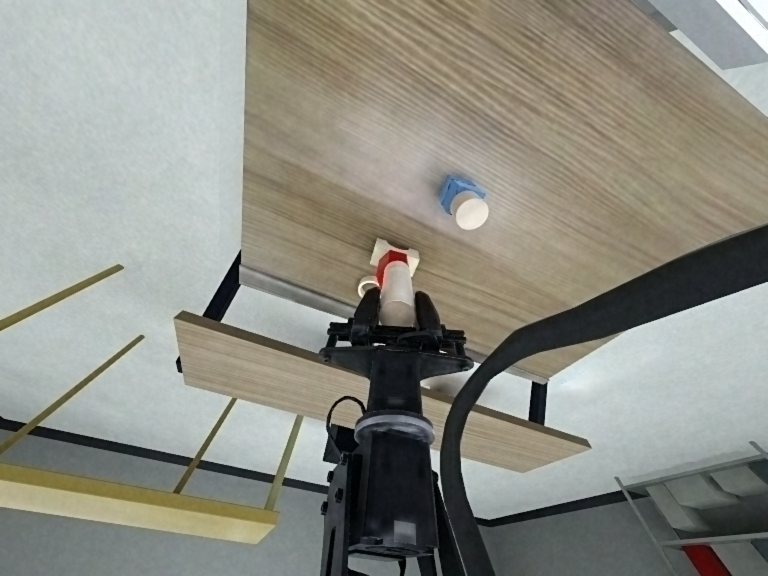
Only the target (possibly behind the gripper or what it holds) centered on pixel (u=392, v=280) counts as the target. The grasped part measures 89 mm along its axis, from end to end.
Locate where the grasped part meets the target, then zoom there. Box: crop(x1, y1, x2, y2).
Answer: crop(320, 210, 460, 350)
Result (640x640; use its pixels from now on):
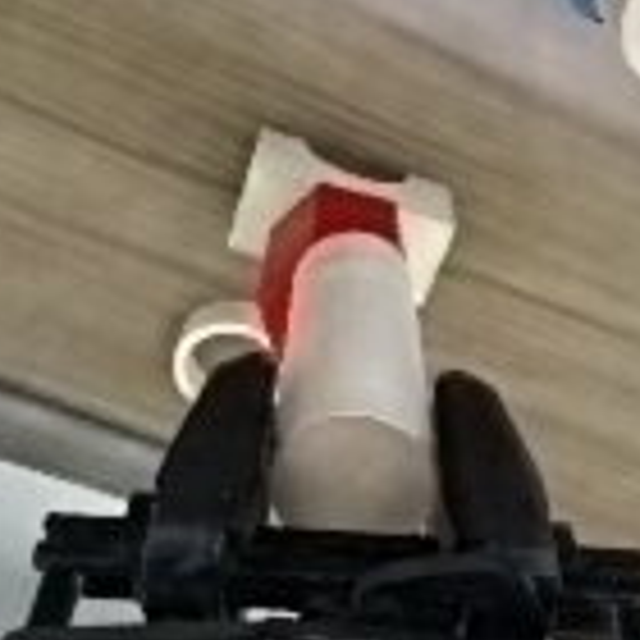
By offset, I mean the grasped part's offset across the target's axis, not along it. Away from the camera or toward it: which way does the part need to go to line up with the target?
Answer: away
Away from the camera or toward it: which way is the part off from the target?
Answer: toward
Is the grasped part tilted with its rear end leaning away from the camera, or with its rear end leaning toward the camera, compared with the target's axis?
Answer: Toward
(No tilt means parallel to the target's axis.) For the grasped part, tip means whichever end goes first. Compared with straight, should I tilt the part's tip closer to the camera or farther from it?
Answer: Closer to the camera.
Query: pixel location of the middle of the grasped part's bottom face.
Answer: (353,286)
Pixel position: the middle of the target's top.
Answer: (333,320)
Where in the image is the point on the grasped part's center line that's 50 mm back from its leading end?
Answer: (349,380)
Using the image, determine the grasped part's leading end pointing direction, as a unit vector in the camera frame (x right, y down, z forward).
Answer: [0.07, -0.45, 0.89]
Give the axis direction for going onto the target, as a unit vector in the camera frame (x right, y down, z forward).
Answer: [0.07, -0.58, 0.81]
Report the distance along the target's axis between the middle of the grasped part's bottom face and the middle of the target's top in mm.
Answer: 5 mm
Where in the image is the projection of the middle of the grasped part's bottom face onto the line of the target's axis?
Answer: (332,331)
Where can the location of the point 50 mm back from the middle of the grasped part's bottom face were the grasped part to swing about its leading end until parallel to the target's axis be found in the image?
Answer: (348,411)
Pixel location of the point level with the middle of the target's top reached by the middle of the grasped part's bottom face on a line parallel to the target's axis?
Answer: (353,276)
